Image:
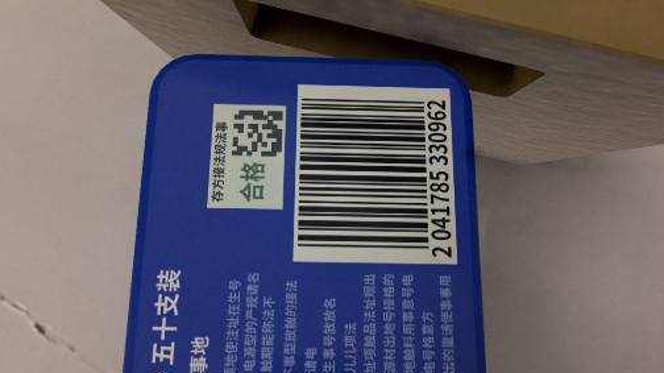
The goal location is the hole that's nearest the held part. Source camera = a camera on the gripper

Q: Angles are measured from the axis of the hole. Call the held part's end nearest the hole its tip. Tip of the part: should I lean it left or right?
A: Right.
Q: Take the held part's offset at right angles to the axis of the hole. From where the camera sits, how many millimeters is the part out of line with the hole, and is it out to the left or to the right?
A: 11.8 mm, to the left
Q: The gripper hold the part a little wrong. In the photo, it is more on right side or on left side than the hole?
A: Left side
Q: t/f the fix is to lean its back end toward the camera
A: false
